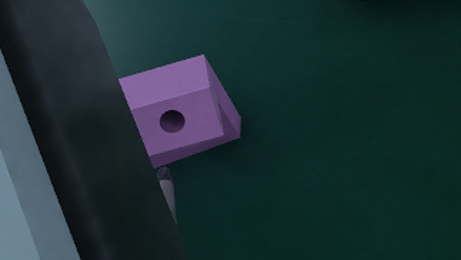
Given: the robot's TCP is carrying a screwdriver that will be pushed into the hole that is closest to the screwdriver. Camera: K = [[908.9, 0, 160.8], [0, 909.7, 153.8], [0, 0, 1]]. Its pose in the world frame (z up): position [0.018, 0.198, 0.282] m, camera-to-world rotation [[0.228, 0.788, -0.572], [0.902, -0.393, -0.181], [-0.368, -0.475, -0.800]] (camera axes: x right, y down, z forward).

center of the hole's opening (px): [172, 121]
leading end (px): [164, 168]
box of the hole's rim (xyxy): [159, 110, 185, 132]
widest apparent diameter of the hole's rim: 26 px
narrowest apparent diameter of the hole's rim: 23 px
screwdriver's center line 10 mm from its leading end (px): [164, 181]
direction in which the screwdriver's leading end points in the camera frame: [-0.01, -0.38, 0.93]
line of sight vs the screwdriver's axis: 23°
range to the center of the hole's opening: 29.4 cm
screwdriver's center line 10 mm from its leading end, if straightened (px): [165, 184]
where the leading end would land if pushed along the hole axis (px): [162, 135]
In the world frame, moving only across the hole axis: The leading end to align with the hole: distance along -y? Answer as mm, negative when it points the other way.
-5
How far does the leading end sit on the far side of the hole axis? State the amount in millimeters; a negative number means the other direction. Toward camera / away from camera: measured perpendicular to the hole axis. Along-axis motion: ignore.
5
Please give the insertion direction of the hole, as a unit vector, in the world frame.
[-0.88, 0.00, -0.48]
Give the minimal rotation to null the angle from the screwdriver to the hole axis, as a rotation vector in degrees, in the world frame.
[1, 5, -2]
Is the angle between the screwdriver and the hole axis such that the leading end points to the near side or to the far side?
far side
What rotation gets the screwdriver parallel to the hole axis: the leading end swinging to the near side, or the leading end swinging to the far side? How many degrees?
6° to the near side
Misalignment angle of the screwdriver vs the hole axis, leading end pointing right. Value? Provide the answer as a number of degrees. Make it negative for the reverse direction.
0
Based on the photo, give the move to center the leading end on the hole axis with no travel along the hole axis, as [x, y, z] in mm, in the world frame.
[-1.6, 5.1, 2.9]
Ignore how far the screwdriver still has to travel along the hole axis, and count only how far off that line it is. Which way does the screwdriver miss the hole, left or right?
left
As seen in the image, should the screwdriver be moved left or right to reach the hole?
Right
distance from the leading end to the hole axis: 6 mm
